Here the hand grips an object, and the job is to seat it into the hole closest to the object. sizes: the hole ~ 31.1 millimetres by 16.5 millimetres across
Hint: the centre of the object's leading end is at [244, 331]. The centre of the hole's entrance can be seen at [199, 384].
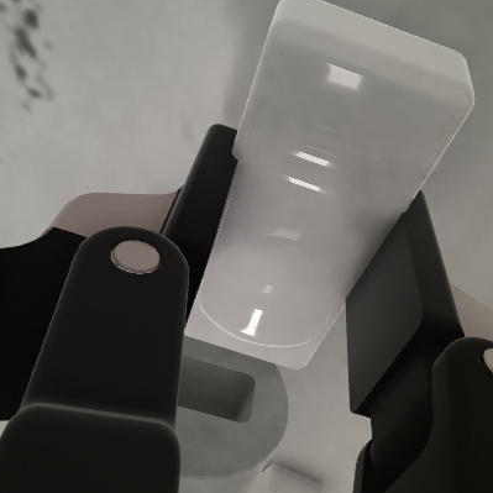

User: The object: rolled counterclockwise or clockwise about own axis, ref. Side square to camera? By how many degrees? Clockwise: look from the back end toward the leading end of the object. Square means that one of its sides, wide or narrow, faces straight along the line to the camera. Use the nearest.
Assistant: counterclockwise, 10 degrees
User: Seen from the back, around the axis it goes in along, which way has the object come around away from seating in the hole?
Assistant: Clockwise
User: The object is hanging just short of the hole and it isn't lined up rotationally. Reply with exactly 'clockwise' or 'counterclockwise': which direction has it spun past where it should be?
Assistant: clockwise
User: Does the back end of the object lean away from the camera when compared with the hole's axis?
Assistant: no
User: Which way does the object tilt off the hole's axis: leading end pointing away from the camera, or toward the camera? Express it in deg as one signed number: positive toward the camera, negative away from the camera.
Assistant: -7
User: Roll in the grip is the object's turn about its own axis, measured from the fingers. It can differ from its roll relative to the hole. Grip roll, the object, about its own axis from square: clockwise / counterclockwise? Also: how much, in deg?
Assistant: clockwise, 1 degree
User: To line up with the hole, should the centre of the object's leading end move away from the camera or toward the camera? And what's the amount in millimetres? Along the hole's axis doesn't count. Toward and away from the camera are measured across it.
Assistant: away, 5 mm
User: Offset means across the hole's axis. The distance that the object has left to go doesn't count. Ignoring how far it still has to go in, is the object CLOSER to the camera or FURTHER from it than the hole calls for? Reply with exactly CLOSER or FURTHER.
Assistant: CLOSER
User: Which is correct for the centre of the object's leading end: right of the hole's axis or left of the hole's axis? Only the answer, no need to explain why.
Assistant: right
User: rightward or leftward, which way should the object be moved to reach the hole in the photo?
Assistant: leftward
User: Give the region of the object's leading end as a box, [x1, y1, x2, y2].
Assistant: [175, 288, 307, 376]
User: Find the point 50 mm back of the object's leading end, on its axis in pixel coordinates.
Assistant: [325, 155]
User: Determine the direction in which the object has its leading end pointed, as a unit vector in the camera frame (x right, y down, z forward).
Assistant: [-0.28, 0.68, 0.68]
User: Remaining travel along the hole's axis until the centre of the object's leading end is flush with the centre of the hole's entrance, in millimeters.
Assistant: 30 mm
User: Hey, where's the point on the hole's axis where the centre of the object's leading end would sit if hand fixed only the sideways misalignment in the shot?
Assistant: [230, 309]
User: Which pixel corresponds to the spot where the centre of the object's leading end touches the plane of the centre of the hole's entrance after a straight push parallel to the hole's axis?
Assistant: [210, 405]
